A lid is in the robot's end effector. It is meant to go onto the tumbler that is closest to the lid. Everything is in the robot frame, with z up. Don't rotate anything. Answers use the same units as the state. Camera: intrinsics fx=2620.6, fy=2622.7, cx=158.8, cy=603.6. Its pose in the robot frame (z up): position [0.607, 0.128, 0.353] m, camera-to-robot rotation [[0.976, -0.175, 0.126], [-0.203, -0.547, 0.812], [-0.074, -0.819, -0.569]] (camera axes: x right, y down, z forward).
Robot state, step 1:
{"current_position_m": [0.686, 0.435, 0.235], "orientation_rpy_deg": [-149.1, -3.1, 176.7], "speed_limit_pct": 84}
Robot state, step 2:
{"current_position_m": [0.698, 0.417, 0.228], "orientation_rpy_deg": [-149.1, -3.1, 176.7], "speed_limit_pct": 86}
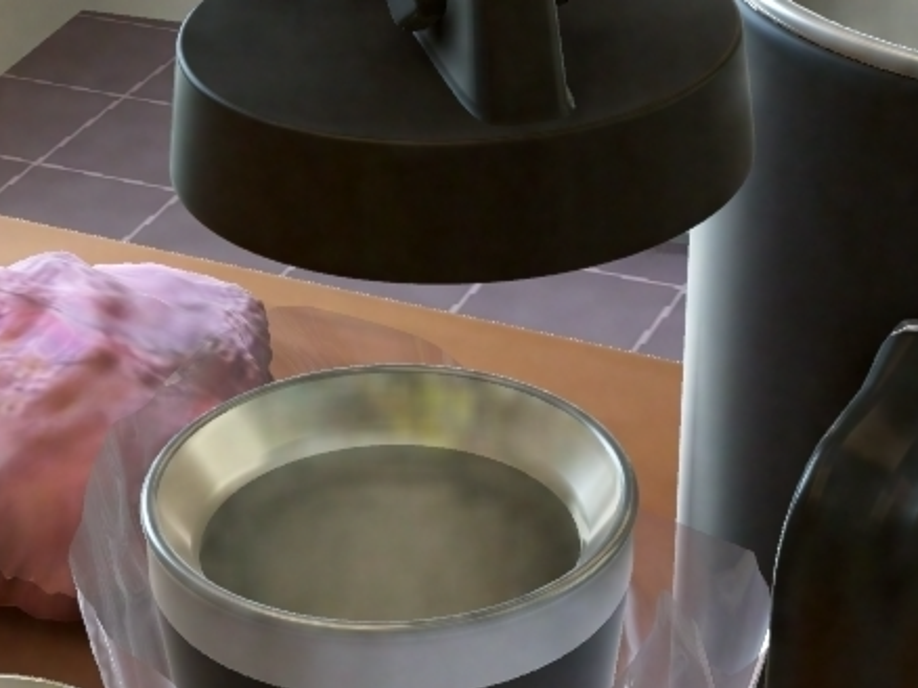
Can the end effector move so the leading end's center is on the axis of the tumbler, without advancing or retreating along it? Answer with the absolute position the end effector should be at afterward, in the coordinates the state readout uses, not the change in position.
[0.688, 0.420, 0.228]
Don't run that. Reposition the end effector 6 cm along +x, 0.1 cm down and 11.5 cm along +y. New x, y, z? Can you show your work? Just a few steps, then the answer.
Now at [0.698, 0.417, 0.228]
Move by [0.060, 0.115, -0.001]
x: 0.698 + 0.060 = 0.758
y: 0.417 + 0.115 = 0.532
z: 0.228 - 0.001 = 0.227
=> [0.758, 0.532, 0.227]
